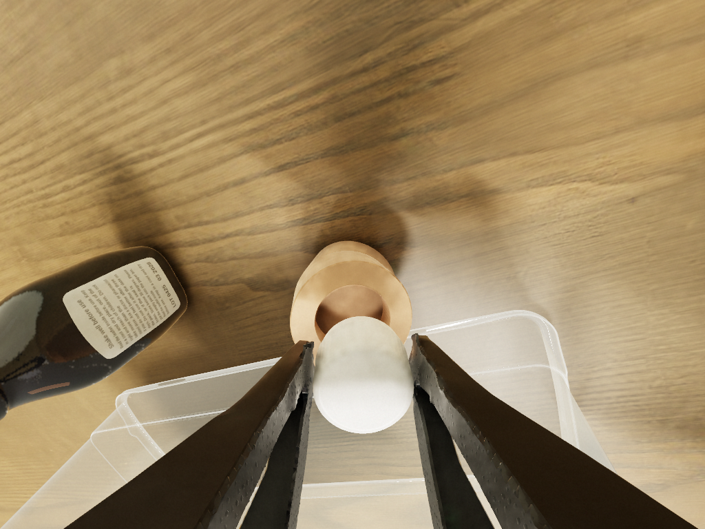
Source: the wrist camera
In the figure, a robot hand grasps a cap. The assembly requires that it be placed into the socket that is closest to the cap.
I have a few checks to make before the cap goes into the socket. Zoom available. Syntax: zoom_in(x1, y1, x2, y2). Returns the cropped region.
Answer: zoom_in(260, 220, 460, 420)
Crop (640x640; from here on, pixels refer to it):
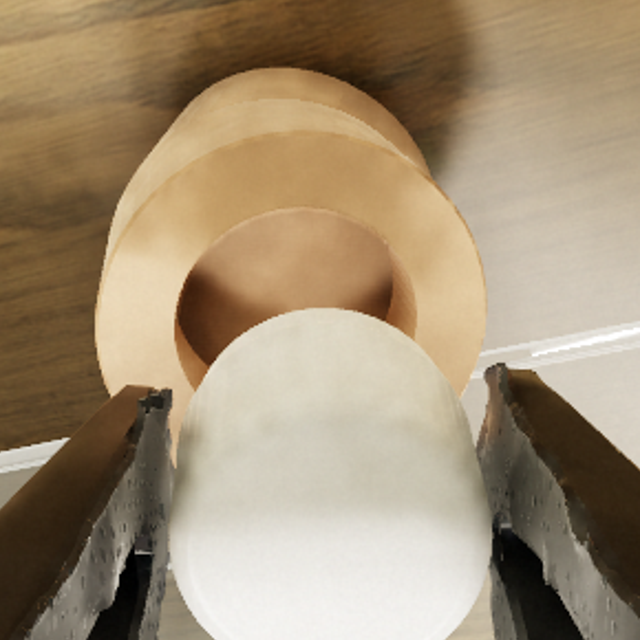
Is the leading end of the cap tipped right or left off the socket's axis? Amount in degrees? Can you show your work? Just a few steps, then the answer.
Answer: Leading end at (323, 428)
20 mm back along its center line: (331, 543)
If it were straight, that would be at (360, 541)
The difference has a component of 28.2 px left
At about 11.18 px/mm, that's 28.2 / 11.18 = 2.5 mm
Its rear end leans asin(2.5 / 20) = 7° that way, so its leading end points right
Answer: 7° right
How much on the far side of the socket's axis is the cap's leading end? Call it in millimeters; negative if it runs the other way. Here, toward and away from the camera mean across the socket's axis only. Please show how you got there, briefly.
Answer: Leading end at (323, 428), socket at (297, 325)
Gap along the axis ≈ 17.6 mm
Pushed straight in, it lands at (300, 358)
Its miss has a component of 32.7 px away from the camera
Scale that way ≈ 7.11 px/mm
Offset = 32.7 / 7.11 = 4.6 mm
Answer: 4.6
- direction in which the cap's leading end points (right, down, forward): [-0.01, -0.22, 0.98]
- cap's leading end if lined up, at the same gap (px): (320, 389)
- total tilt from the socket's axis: 8°
